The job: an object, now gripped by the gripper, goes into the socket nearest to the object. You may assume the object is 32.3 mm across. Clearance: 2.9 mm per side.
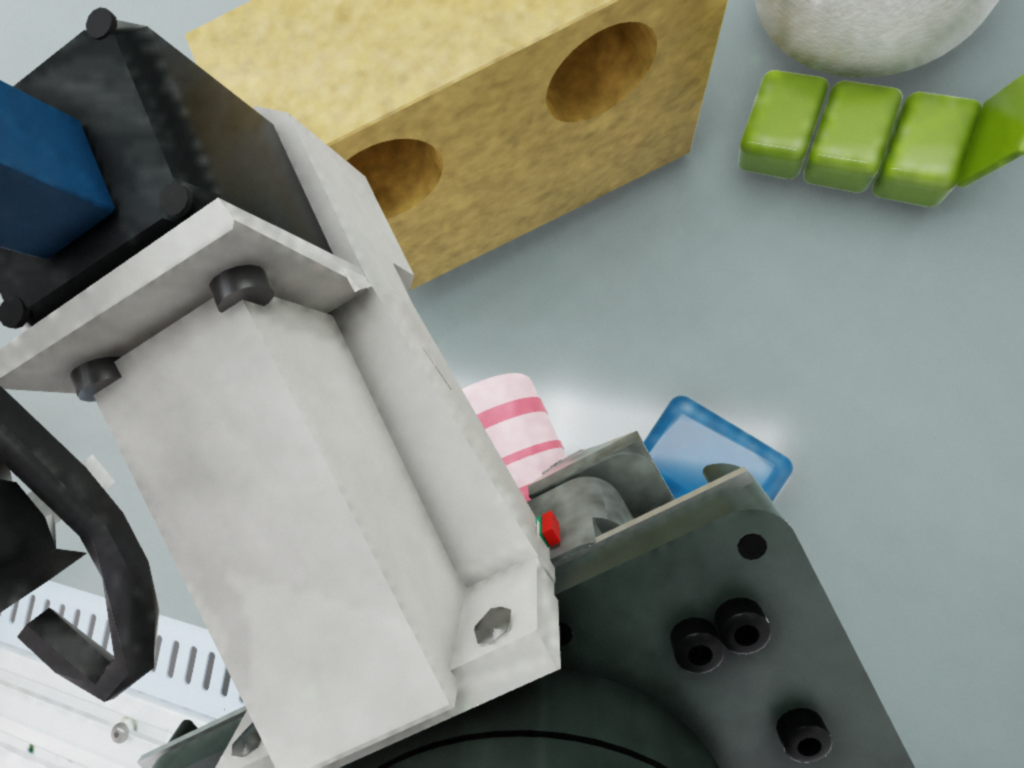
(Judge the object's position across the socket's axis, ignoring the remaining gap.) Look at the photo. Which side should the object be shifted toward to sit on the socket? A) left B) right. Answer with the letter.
B
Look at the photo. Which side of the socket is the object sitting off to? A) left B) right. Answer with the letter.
A
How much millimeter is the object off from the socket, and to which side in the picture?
1.7 mm to the left
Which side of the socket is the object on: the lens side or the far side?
the far side
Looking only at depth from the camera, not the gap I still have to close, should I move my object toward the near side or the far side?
Toward the near side.
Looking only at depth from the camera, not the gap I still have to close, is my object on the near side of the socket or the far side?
It's on the far side.
